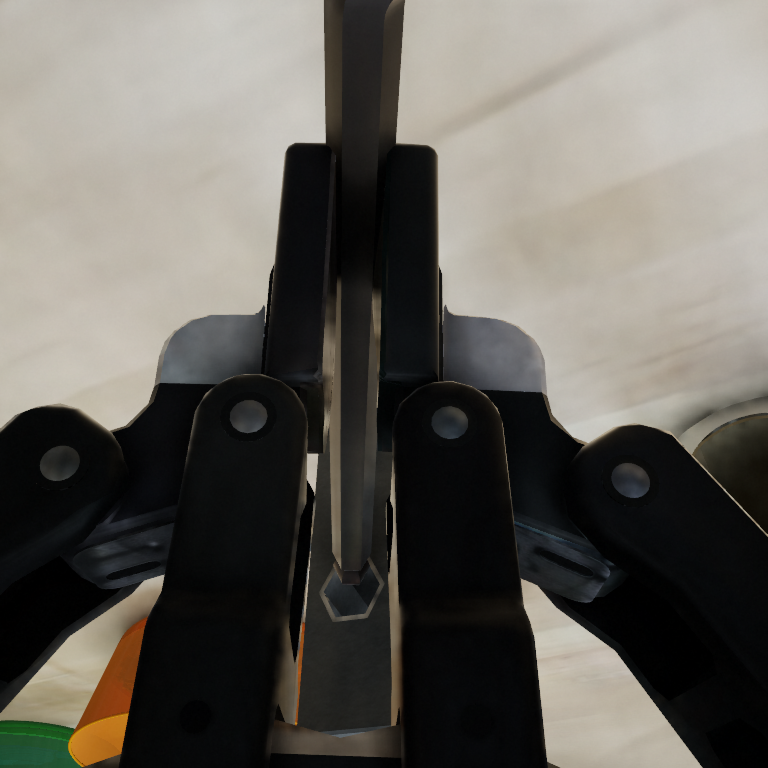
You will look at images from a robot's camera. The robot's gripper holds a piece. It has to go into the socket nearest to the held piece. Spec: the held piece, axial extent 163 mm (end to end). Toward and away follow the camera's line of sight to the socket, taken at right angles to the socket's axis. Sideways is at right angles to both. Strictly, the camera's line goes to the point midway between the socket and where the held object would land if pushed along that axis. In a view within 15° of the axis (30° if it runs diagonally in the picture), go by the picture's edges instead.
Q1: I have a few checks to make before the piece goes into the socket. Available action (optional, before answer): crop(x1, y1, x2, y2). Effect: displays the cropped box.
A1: crop(240, 490, 430, 680)
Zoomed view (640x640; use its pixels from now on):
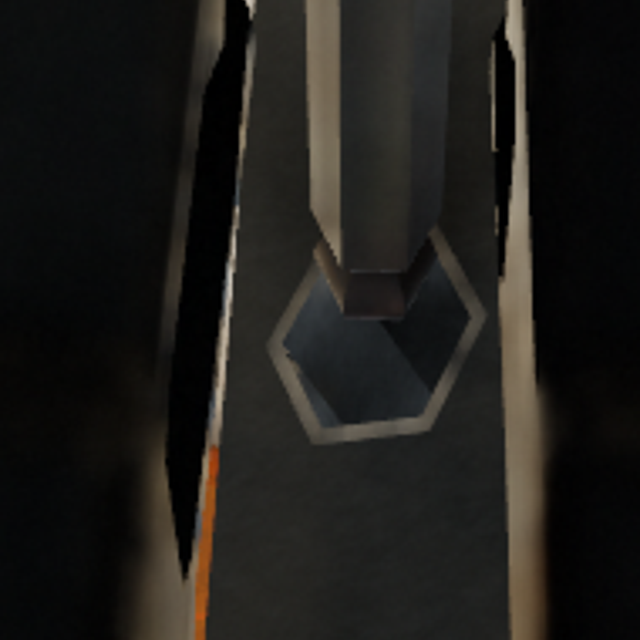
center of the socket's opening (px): (375, 331)
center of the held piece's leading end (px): (375, 279)
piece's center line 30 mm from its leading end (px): (382, 75)
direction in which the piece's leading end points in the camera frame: [-0.04, 0.62, 0.79]
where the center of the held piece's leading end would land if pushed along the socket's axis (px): (380, 287)
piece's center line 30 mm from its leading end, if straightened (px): (228, 67)
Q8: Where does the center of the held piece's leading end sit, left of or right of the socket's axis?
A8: right
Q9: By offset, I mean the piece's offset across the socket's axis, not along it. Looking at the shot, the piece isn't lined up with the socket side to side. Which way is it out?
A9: Right
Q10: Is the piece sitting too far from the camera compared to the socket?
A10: Yes
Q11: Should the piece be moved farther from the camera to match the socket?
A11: No
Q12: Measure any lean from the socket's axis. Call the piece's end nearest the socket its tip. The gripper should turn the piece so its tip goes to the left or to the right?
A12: So the tip goes to the right.
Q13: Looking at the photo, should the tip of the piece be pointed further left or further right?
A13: It should be pointed further right.
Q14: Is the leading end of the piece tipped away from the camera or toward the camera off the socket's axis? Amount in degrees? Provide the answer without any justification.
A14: away, 13 deg
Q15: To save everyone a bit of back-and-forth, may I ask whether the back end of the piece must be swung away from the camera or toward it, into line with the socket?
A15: Away
